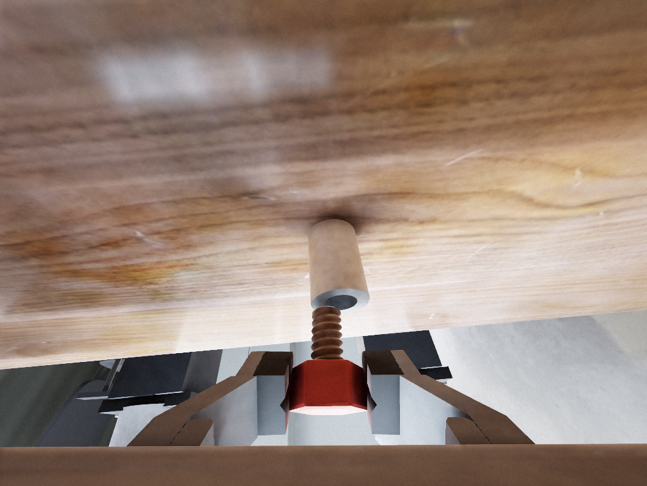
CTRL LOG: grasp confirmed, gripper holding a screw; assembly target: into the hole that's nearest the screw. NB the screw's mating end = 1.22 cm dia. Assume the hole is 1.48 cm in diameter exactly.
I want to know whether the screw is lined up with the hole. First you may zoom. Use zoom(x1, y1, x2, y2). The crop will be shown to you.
zoom(260, 290, 440, 470)
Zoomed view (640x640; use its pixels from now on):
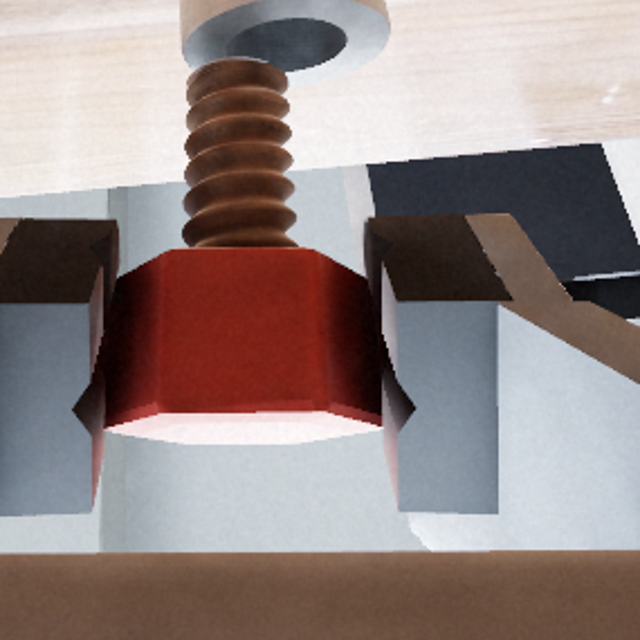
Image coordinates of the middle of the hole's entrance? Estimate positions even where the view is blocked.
[286, 47]
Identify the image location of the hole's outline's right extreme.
[347, 40]
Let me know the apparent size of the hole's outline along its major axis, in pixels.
122
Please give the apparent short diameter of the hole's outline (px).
54
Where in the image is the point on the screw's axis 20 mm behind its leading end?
[240, 260]
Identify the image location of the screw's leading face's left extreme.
[186, 77]
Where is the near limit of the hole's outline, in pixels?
[285, 18]
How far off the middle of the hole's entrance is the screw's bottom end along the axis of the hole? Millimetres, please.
3.0 mm
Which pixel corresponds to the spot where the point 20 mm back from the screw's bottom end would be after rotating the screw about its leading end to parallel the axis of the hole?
[253, 260]
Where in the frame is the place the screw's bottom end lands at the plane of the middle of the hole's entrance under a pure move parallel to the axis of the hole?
[235, 52]
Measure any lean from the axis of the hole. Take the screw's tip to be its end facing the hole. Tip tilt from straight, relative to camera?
1.8° away from the camera.
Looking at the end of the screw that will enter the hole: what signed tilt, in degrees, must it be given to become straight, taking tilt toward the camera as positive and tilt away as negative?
1.8°
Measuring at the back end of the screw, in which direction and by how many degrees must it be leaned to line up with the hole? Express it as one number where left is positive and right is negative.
-3.9°
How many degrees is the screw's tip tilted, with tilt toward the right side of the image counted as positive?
3.9°
